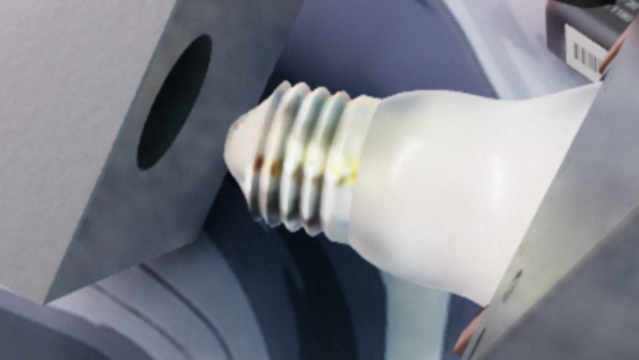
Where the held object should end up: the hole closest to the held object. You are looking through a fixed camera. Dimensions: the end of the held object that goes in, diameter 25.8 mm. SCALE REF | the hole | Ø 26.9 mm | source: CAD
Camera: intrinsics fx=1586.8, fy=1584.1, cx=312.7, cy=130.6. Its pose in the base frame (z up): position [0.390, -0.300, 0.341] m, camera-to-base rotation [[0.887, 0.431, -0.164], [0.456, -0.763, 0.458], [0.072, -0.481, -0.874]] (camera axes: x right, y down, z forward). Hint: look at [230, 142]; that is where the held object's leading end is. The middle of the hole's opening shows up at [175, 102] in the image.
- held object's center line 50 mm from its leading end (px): [510, 204]
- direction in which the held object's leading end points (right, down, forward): [-0.96, -0.21, 0.18]
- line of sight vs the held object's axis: 77 deg
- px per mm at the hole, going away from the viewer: 1.4
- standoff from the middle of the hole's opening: 12 mm
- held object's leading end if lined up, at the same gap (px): [236, 132]
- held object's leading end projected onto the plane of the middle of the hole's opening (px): [168, 111]
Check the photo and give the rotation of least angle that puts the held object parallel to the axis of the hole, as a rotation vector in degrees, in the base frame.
[0, 7, -11]
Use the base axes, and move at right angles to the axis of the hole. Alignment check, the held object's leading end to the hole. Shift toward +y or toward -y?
+y
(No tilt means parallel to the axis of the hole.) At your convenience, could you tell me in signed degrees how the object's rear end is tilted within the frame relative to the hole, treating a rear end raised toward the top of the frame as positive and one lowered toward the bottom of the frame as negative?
+13°
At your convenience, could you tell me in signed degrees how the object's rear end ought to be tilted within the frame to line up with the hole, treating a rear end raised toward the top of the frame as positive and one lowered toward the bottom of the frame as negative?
-13°
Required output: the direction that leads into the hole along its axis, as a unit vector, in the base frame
[-1.00, 0.00, 0.00]
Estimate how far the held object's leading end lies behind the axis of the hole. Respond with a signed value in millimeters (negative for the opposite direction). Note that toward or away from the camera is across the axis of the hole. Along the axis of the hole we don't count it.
-1
